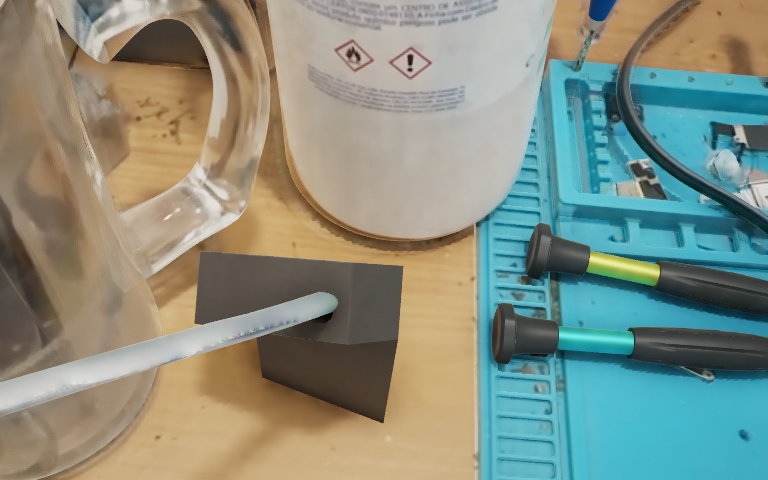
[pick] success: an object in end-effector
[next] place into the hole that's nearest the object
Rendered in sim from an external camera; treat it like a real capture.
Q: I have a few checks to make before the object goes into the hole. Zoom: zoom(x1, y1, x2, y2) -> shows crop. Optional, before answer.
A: zoom(230, 190, 430, 390)
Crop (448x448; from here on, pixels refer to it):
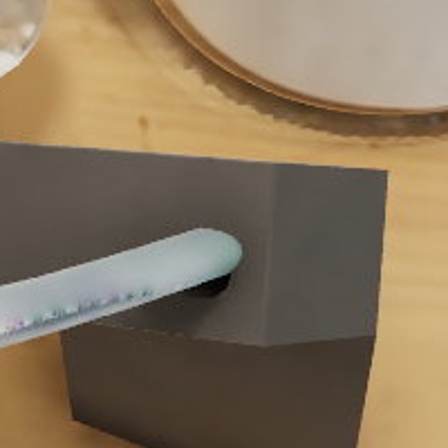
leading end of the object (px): (222,248)

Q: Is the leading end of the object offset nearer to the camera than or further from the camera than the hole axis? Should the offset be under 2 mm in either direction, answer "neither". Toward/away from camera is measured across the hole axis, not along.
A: nearer
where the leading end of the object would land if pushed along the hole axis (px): (231,248)

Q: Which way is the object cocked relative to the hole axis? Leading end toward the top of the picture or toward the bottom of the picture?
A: up

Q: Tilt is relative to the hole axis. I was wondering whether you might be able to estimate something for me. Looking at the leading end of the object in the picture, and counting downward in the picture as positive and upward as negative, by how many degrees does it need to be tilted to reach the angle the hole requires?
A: +9°

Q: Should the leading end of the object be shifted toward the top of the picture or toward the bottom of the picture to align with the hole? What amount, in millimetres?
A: down, 1.9 mm
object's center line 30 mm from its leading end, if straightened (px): (20,251)

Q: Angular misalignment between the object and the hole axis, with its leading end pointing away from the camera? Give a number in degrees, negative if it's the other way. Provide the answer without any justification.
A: 4

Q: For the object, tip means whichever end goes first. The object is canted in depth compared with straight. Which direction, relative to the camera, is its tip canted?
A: Away from the camera
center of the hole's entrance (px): (196,268)
